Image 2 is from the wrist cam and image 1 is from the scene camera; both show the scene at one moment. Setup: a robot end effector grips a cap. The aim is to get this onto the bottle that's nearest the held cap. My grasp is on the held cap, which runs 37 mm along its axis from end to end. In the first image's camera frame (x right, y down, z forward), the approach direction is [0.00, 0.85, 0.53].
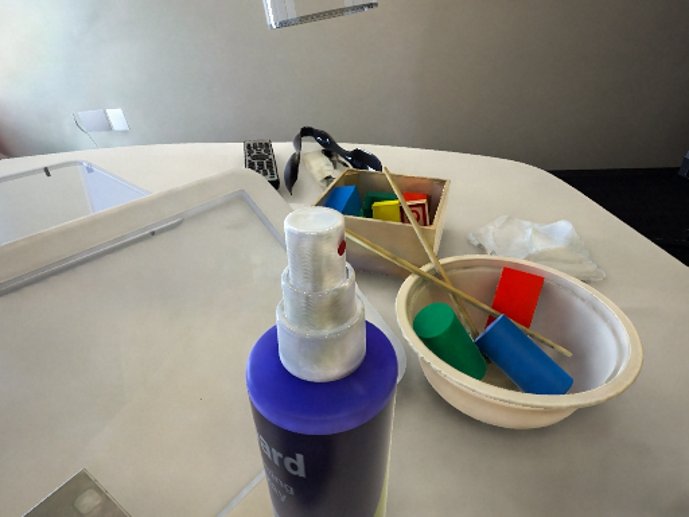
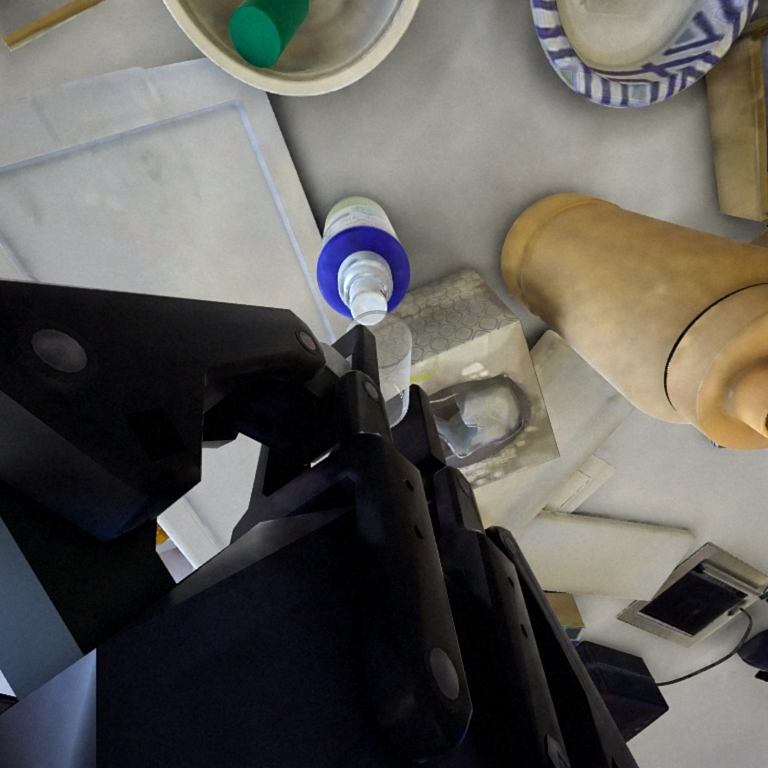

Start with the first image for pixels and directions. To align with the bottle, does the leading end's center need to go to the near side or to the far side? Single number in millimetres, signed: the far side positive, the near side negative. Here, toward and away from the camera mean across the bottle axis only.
-1.1
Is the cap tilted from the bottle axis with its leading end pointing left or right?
right
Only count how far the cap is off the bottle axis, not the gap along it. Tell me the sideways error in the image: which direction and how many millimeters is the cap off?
Right, 3.8 mm
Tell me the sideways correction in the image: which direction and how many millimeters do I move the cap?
Left, 3.8 mm
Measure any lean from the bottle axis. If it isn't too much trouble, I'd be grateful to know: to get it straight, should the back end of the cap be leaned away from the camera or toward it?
Toward
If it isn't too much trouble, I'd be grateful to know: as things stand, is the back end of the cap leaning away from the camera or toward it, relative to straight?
Away
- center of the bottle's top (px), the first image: (314, 218)
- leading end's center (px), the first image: (323, 18)
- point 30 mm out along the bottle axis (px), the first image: (308, 98)
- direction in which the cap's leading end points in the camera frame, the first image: [0.17, 0.86, 0.49]
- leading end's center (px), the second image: (378, 340)
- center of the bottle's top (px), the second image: (369, 308)
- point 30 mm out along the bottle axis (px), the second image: (373, 334)
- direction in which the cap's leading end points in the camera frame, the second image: [0.05, -0.57, 0.82]
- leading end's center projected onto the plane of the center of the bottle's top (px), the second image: (371, 300)
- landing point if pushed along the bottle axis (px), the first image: (328, 215)
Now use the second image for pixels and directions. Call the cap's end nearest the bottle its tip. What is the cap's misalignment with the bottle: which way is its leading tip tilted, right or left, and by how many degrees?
Right, 8 degrees
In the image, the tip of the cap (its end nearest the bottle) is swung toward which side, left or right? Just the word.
right
